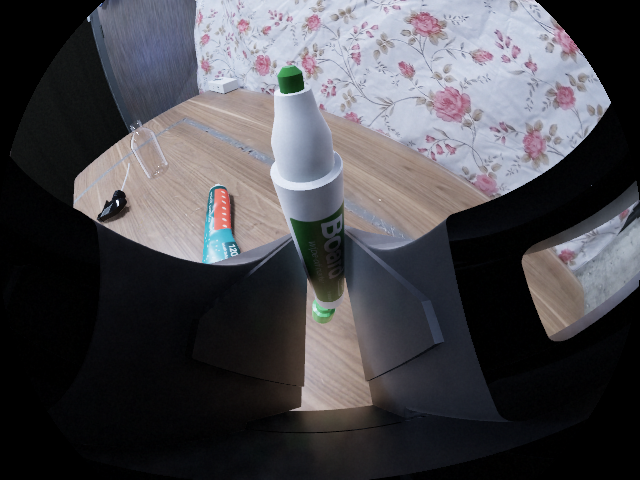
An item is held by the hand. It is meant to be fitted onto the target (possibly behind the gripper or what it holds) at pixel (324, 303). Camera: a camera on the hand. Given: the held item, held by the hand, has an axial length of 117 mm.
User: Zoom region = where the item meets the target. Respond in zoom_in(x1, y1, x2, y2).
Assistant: zoom_in(260, 250, 360, 350)
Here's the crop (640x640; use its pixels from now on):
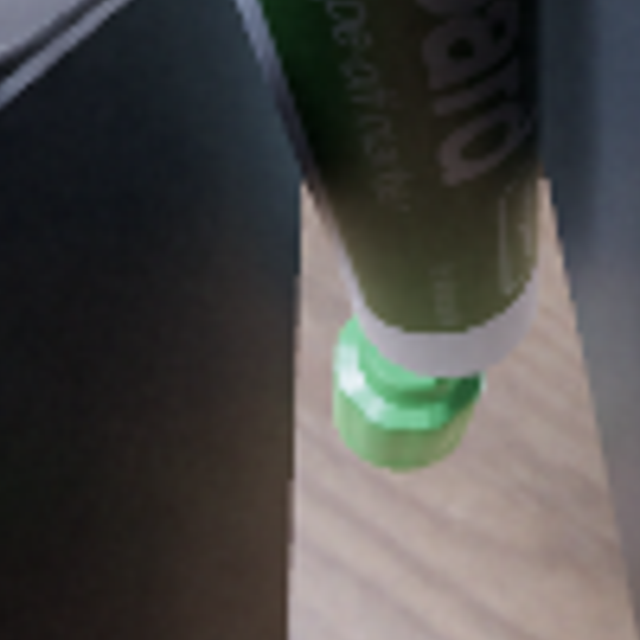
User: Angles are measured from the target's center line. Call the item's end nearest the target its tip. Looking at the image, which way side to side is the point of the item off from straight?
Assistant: Right
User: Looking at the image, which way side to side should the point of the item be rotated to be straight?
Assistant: Left
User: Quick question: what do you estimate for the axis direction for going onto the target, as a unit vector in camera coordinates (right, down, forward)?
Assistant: [-0.04, 0.55, 0.84]
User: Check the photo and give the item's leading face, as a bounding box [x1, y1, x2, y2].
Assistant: [354, 206, 539, 380]
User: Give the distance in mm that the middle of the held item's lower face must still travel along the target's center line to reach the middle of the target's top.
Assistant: 20.5 mm
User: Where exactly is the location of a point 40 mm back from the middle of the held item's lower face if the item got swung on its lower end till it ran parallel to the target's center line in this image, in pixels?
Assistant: [491, 99]
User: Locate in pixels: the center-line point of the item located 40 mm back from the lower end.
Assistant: [411, 96]
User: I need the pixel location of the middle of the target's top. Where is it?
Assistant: [414, 341]
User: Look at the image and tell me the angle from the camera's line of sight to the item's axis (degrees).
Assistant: 19°
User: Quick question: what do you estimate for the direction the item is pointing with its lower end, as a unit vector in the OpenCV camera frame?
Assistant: [0.10, 0.55, 0.83]
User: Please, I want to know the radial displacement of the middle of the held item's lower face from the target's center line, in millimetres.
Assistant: 2.3 mm
